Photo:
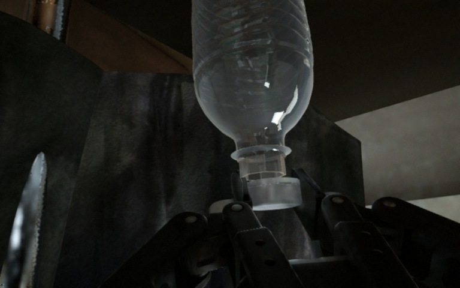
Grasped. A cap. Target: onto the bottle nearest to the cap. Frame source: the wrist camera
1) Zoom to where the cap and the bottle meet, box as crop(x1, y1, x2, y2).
crop(210, 120, 330, 240)
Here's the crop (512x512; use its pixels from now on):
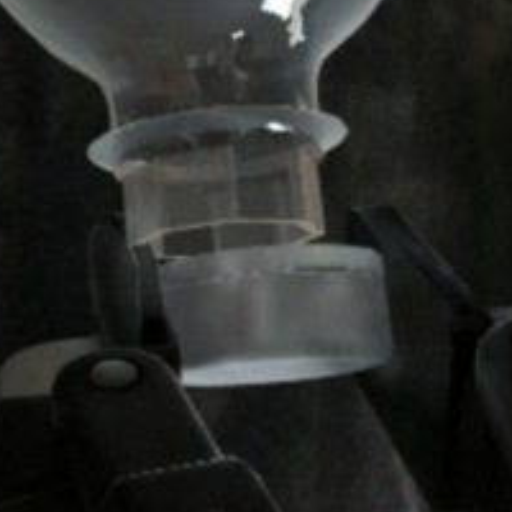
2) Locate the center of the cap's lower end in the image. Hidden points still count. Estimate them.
[259, 268]
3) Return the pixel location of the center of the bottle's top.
[227, 240]
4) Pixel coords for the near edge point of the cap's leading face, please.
[258, 245]
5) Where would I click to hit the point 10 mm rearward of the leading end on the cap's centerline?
[268, 353]
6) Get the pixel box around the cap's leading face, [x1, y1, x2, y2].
[139, 243, 381, 290]
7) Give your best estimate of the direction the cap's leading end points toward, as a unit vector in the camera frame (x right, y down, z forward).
[-0.07, -0.95, 0.31]
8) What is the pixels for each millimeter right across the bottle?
8.5
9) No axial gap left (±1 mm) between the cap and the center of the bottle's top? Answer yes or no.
No
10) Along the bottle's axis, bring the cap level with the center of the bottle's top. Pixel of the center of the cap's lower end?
[256, 242]
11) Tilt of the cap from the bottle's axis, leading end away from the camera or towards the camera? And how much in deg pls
0°
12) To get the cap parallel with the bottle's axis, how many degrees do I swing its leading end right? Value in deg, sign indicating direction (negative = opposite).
0
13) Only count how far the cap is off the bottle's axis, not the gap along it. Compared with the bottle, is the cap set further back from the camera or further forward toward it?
Further back
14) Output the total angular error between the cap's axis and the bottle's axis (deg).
0
